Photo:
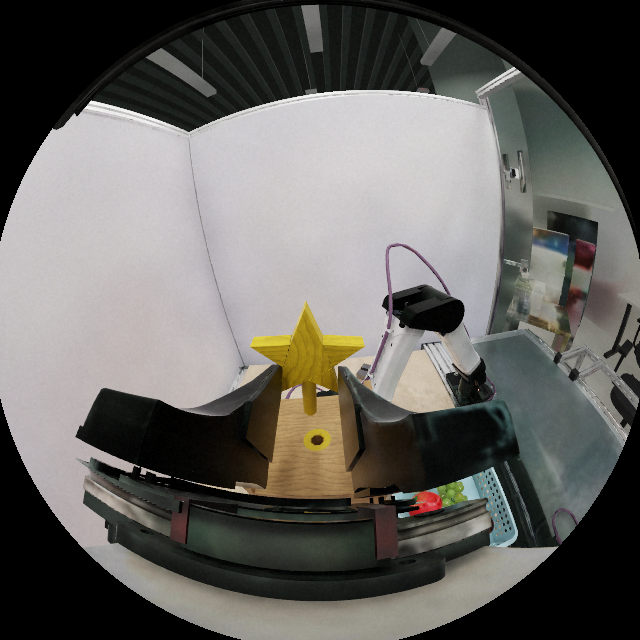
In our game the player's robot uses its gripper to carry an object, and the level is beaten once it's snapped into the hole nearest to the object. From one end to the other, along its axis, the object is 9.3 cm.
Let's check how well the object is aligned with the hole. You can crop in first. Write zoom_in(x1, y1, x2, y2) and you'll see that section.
zoom_in(260, 370, 360, 470)
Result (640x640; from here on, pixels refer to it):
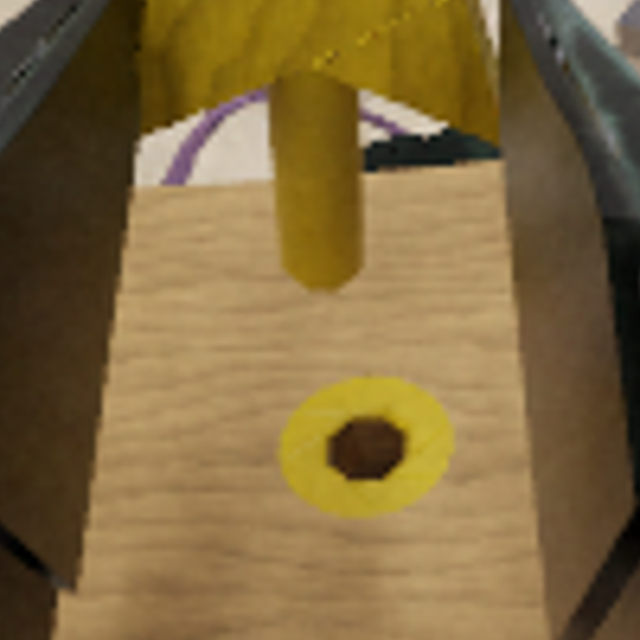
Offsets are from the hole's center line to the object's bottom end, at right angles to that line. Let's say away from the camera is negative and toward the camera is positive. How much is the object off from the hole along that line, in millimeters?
-4 mm
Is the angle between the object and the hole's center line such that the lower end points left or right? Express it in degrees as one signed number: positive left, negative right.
7
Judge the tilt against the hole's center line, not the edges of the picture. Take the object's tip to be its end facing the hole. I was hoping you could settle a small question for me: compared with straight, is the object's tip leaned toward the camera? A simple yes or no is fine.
No
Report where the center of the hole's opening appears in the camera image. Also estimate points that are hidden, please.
(365, 444)
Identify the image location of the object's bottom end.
(323, 268)
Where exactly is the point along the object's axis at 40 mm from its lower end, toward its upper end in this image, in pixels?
(310, 37)
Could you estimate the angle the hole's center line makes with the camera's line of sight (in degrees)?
34°
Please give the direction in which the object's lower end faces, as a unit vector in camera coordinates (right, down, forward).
[0.01, 0.87, 0.49]
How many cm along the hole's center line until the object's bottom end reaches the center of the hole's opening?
3.4 cm
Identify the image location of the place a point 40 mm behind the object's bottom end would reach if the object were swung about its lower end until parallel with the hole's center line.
(260, 26)
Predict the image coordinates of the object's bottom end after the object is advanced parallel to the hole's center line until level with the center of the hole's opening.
(364, 418)
